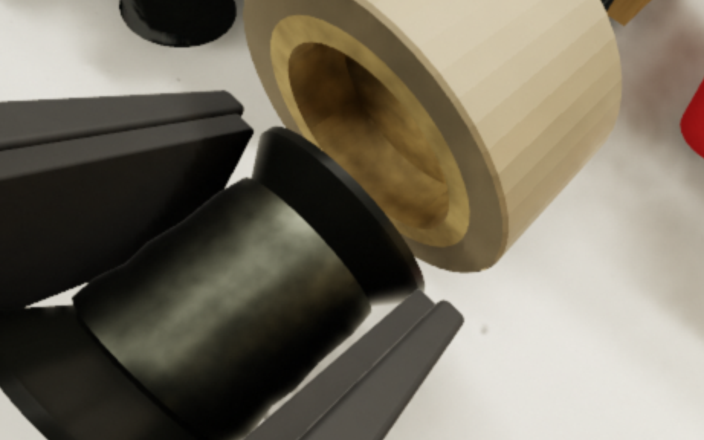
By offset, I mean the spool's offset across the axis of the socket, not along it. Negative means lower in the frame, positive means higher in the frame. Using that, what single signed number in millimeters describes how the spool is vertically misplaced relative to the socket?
-6.3 mm

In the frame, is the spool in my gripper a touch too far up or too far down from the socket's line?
down

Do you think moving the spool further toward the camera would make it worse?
No

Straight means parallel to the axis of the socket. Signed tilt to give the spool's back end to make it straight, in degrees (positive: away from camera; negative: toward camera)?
-3°
